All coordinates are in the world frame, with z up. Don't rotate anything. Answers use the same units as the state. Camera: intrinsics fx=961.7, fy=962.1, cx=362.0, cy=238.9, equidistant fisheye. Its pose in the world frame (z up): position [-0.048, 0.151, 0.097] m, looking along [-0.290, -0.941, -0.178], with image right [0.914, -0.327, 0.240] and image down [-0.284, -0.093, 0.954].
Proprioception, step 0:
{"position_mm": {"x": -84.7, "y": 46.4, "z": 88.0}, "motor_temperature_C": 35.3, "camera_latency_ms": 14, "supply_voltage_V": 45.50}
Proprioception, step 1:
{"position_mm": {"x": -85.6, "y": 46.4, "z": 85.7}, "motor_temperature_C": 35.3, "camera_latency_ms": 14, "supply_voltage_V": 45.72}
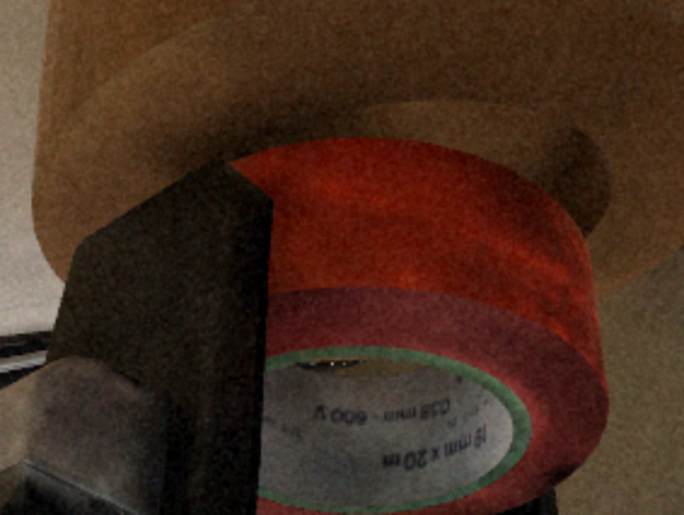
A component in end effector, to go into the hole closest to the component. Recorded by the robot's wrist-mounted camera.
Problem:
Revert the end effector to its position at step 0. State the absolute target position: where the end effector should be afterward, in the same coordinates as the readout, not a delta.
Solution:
{"x": -84.7, "y": 46.4, "z": 88.0}

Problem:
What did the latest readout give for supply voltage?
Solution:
45.72 V

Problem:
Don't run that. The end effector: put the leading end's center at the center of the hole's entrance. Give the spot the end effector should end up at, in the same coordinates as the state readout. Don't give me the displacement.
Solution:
{"x": -81.0, "y": 38.8, "z": 77.5}
